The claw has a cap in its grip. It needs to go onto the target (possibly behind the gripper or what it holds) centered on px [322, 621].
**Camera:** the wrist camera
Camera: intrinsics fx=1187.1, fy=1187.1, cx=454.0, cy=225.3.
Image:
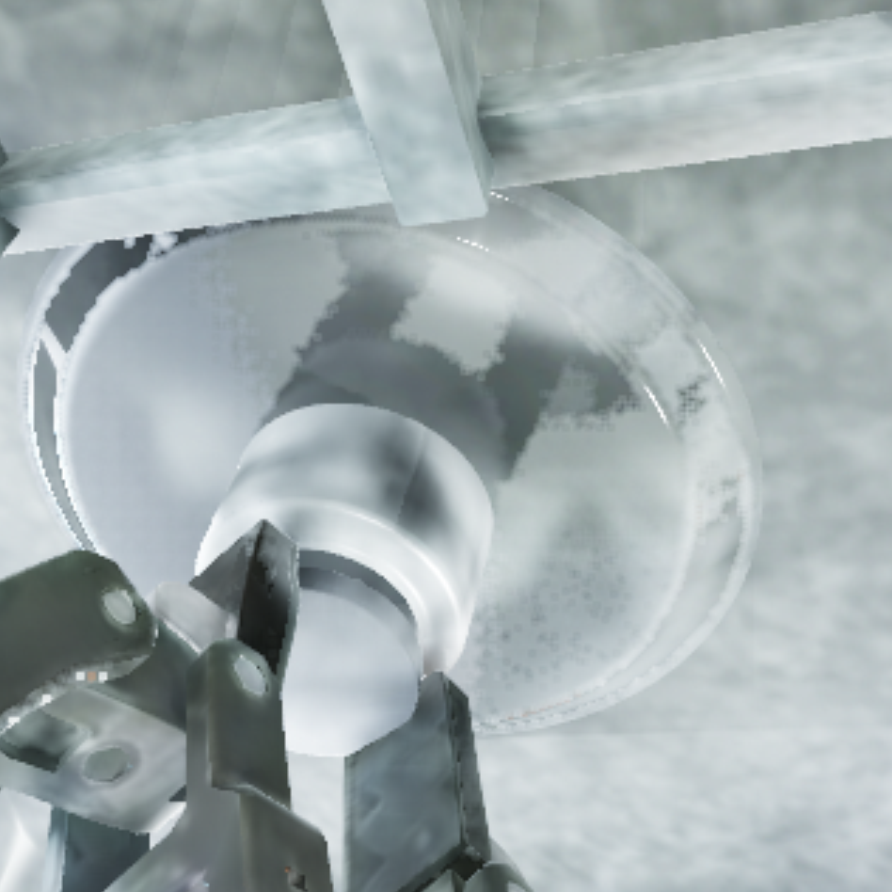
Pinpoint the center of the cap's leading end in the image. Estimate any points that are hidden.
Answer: (315, 649)
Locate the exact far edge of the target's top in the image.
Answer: (299, 684)
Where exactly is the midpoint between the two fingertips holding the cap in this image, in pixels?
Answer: (321, 645)
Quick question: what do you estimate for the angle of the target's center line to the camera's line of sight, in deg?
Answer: 51°
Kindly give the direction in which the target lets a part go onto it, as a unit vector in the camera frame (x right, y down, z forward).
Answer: [0.19, -0.48, 0.86]
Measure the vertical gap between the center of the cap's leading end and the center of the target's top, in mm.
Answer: 2.2 mm
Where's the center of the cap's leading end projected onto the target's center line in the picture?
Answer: (318, 632)
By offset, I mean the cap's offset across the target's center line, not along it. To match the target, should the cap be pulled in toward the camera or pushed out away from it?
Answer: Pulled in
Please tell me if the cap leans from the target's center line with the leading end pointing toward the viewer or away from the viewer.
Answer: away
